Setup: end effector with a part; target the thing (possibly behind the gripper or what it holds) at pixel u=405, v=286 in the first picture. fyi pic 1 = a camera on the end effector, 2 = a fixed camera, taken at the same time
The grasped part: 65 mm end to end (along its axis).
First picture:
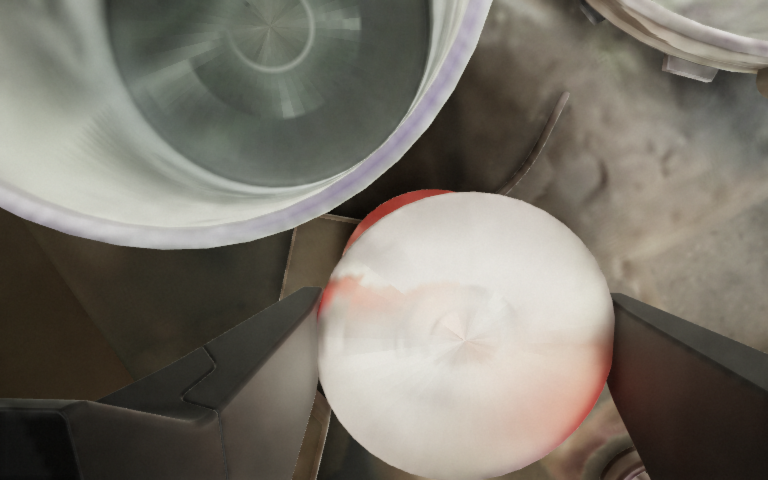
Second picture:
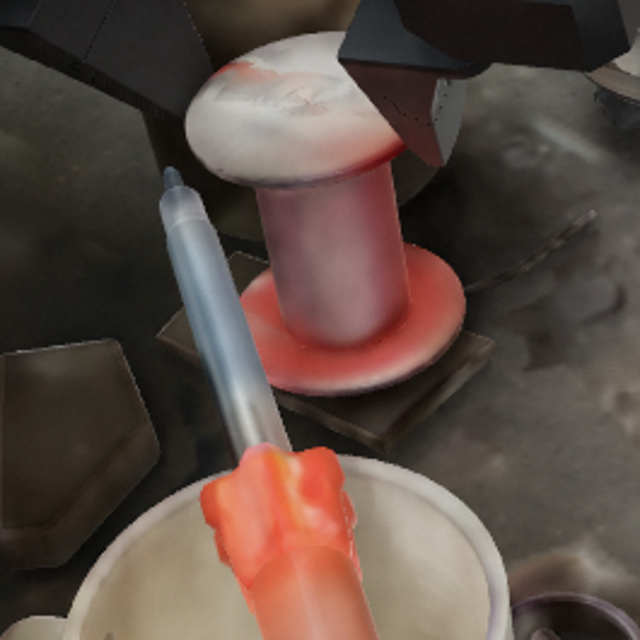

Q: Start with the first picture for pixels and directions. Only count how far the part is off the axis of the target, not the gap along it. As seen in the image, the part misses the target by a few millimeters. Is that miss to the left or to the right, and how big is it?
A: To the right, 7.9 mm

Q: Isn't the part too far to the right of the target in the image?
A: Yes

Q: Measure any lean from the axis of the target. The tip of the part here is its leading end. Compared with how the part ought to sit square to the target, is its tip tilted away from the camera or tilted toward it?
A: Away from the camera

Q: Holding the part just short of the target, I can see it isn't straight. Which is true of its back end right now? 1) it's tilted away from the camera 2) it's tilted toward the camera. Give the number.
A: 2

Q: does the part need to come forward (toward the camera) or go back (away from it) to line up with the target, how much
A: back, 1.0 mm

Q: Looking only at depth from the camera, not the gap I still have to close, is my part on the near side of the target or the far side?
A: It's on the near side.

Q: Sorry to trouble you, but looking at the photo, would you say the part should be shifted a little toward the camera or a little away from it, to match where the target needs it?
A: away
